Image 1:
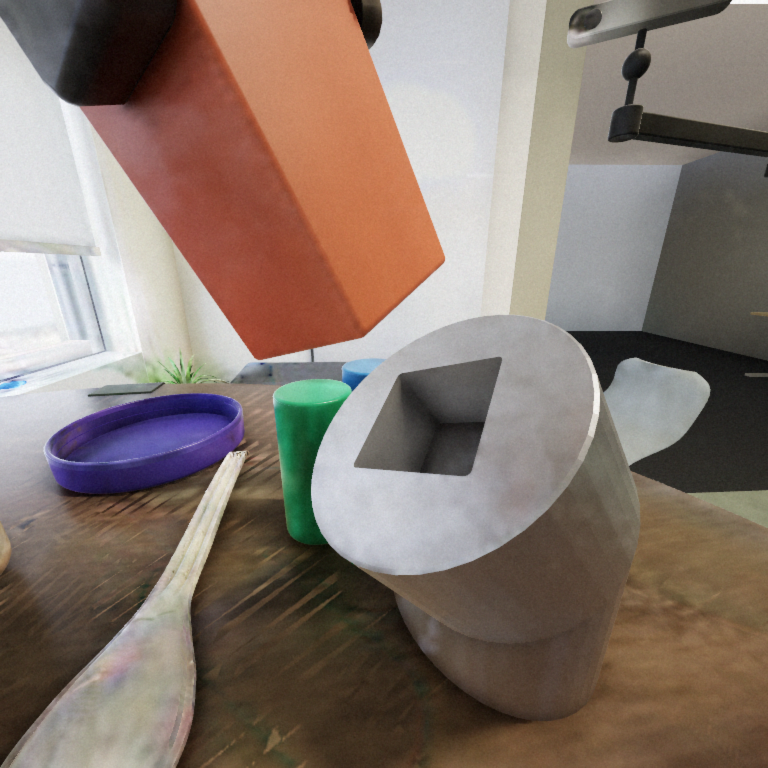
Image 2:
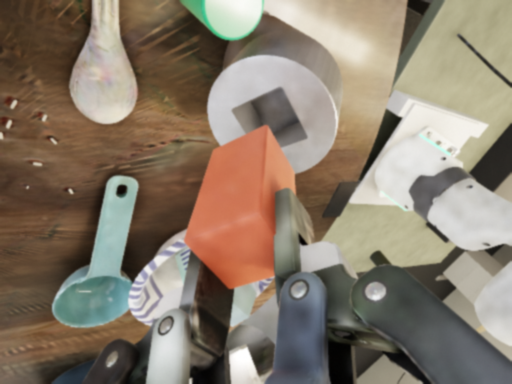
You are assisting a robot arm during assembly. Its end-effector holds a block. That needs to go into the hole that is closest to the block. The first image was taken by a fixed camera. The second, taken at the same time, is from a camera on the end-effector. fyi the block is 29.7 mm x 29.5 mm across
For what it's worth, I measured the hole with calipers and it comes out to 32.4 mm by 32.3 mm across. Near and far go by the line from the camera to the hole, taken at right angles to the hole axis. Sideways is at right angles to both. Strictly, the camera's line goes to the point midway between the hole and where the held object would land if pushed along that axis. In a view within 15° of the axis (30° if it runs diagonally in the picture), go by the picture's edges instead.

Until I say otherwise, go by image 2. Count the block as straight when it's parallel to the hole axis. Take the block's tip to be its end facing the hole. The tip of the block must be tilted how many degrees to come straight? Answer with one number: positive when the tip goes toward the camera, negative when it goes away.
+8°
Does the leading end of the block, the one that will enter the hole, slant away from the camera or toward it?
away
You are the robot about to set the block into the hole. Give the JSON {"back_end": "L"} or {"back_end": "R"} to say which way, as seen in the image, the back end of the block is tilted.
{"back_end": "R"}
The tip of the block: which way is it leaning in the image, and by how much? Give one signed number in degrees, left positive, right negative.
9°
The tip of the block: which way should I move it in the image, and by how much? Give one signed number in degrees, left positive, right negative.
-9°
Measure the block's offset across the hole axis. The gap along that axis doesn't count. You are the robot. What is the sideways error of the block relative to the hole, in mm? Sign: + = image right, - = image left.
+1.0 mm
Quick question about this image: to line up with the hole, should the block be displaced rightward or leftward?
It should be displaced leftward.
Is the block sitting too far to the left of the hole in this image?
No
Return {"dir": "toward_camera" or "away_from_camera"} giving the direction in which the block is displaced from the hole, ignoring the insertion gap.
{"dir": "away_from_camera"}
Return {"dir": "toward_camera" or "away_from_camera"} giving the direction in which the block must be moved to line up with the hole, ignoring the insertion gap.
{"dir": "toward_camera"}
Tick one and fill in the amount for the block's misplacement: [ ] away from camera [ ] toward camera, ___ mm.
Away from camera, 2.2 mm
